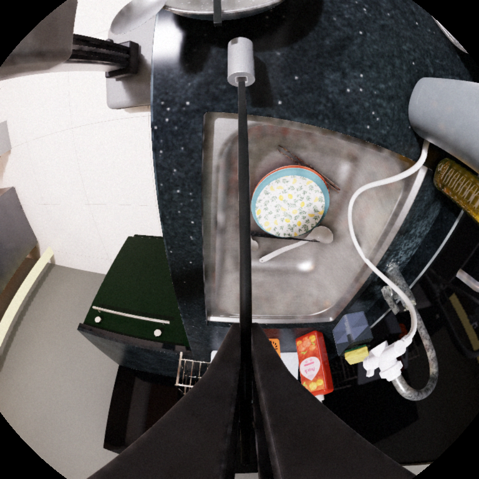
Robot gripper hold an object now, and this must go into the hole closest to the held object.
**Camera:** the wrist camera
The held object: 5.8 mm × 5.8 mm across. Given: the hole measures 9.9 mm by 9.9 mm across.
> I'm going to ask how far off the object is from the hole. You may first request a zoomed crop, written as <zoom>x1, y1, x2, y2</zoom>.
<zoom>200, 30, 300, 130</zoom>
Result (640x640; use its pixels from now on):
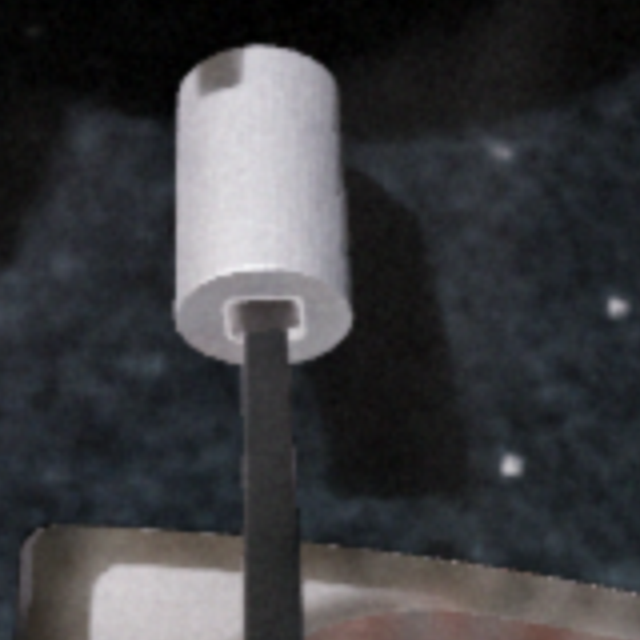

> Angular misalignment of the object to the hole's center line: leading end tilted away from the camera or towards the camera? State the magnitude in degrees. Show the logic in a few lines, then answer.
If it were straight, the object would be seen about 53° from end-on
It's seen about 23° from end-on
Its tail end leans 53 - 23 = 30° towards the camera, so its leading end points away from the camera
So: away, 30 deg

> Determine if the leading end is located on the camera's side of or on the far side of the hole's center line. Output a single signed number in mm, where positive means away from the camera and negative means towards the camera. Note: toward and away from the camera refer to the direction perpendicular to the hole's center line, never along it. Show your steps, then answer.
Leading end at [266, 346], hole at [264, 319]
Gap along the axis ≈ 12.4 mm
Pushed straight in, it lands at [264, 281]
Its miss has a component of 38.2 px towards the camera
Scale that way ≈ 4.04 px/mm
Offset = 38.2 / 4.04 = 9.5 mm
So: -9.5
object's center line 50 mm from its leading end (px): [271, 523]
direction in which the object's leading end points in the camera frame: [0.00, -0.92, 0.39]
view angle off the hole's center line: 52 deg
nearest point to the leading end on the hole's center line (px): [265, 383]
